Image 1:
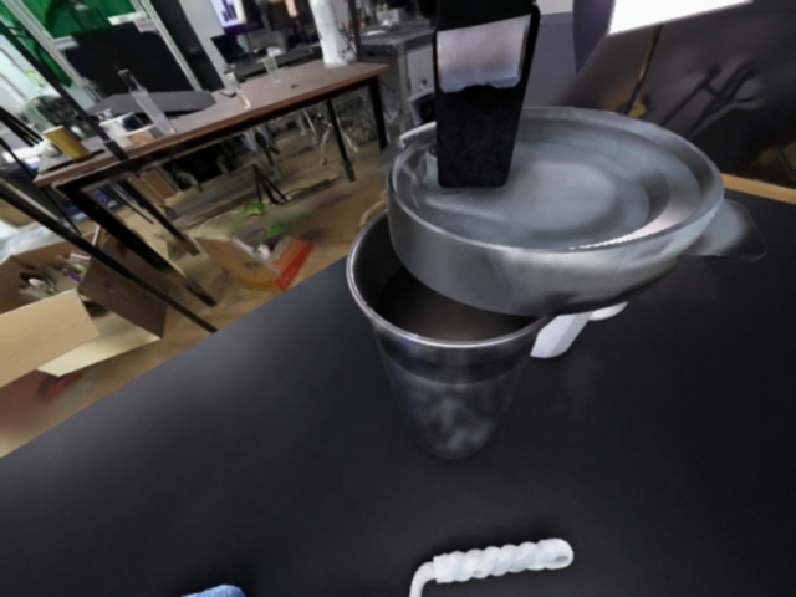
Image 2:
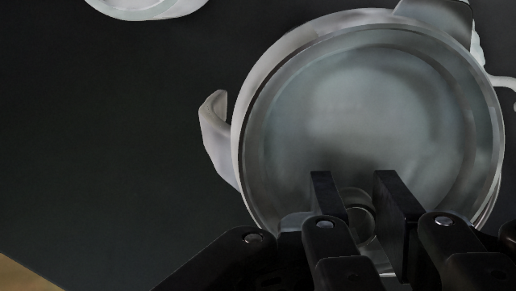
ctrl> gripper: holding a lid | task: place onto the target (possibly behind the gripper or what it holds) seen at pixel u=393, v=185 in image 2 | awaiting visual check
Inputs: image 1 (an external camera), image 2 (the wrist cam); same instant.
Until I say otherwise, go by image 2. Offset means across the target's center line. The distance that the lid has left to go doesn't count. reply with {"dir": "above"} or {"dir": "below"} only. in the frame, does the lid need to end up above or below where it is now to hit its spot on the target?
{"dir": "below"}
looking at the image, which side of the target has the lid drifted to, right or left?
left
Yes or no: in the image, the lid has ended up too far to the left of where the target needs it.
Yes
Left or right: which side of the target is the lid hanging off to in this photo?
left
